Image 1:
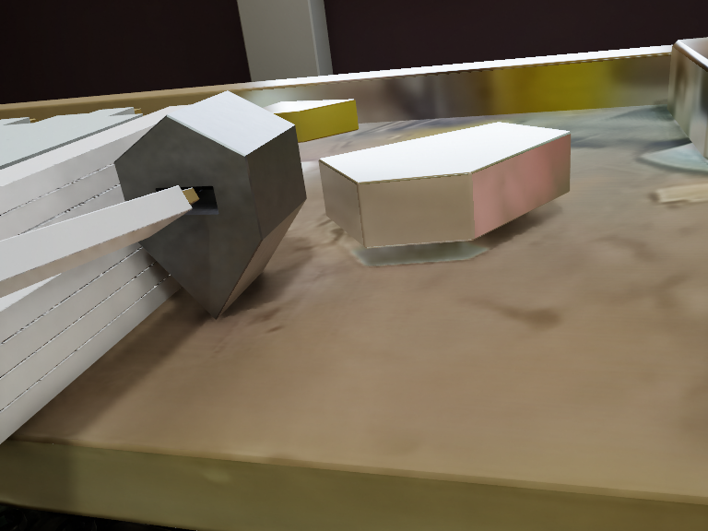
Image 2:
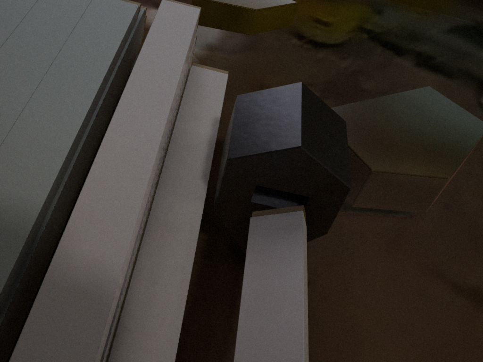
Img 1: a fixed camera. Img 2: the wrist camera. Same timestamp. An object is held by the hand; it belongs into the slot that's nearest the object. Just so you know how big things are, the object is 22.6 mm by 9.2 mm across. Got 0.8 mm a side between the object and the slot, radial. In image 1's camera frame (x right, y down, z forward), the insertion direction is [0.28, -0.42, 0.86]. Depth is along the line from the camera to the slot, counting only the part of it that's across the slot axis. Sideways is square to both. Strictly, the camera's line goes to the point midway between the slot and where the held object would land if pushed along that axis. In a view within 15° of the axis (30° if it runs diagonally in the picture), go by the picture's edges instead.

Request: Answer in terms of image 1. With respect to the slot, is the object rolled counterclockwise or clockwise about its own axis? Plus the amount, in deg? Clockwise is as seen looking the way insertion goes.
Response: Counterclockwise, 27°
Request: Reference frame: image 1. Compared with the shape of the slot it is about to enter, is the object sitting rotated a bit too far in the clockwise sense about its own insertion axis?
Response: No
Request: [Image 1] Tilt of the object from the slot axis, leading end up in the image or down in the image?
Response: Down
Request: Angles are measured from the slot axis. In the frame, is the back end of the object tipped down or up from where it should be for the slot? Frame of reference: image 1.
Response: up
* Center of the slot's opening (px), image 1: (186,201)
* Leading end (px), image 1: (174,207)
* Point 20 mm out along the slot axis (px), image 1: (157,220)
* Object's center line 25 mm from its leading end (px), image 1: (129,224)
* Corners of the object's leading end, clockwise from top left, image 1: (149,216), (192,187), (200,199), (156,227)
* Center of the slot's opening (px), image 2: (279,199)
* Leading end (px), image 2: (278,212)
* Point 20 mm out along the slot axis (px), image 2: (278,233)
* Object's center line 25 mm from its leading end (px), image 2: (276,252)
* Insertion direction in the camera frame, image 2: [0.08, -0.69, 0.72]
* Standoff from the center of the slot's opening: 8 mm
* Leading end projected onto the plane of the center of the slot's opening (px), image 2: (279,198)
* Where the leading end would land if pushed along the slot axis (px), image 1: (186,200)
